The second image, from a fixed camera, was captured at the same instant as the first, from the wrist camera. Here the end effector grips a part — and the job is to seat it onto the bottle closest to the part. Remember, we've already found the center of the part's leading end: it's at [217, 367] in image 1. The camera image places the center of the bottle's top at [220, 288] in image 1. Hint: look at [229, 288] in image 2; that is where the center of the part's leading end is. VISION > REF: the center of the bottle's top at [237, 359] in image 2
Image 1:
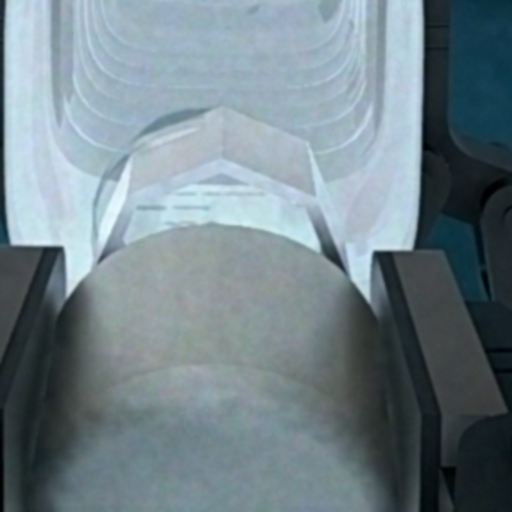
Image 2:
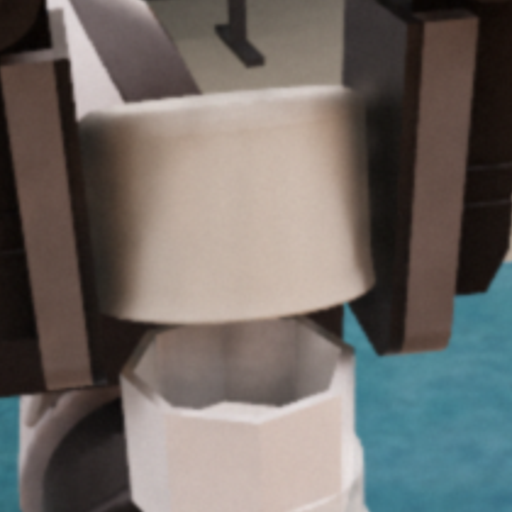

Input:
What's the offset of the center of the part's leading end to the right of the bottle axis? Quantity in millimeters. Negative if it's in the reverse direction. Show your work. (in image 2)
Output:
Leading end at [229, 288], bottle at [237, 359]
Gap along the axis ≈ 6.5 mm
Pushed straight on, it lands at [231, 339]
Its miss has a component of 5.2 px to the left
Scale that way ≈ 8.8 px/mm
Offset = 5.2 / 8.8 = 0.6 mm
Final answer: -0.6
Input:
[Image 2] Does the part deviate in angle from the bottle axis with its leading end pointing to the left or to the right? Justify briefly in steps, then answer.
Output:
Leading end at [229, 288]
20 mm back along its center line: [216, 111]
If it were straight, that would be at [221, 118]
The difference has a component of 5.3 px to the left
At about 9.35 px/mm, that's 5.3 / 9.35 = 0.6 mm
Its tail end leans asin(0.6 / 20) = 2° that way, so its leading end points to the right
Final answer: Right
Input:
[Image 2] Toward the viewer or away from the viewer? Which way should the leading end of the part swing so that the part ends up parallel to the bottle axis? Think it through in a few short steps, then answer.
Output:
If it were straight, the part would be seen about 64° from end-on
It's seen about 78° from end-on
Its tail end leans 78 - 64 = 14° away from the viewer, so its leading end points toward the viewer
Final answer: Away
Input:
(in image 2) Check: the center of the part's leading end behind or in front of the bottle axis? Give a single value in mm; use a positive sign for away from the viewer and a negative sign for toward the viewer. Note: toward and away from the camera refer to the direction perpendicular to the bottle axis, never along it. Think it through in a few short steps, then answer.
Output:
Image 2: leading end at [229, 288], bottle at [237, 359]
Image 1: leading end at [217, 367], bottle at [220, 288]
Let g be the gap along the axis, d the offset away from image 2's camera, and s the offset to the right in image 2
s ≈ -0.6 mm
In image 2 it looks 8.1 mm out along the axis: 0.87 g + 0.49 d = 8.1
In image 1 it looks 7.2 mm out along the axis: 0.4 g + 0.91 d - 0.12 s = 7.2
Solving: g = 6.5 mm, d = 5.0 mm
Final answer: 5.0
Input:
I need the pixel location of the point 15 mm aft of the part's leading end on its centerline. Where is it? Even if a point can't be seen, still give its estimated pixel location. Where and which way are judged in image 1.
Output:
[213, 484]
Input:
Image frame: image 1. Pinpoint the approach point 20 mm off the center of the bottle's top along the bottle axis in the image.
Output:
[217, 384]
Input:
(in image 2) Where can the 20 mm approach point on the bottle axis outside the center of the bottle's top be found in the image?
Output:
[230, 193]
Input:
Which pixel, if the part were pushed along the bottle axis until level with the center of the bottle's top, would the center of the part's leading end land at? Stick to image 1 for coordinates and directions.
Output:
[218, 336]
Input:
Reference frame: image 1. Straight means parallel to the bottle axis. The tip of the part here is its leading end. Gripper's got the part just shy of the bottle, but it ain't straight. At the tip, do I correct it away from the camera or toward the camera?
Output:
Away
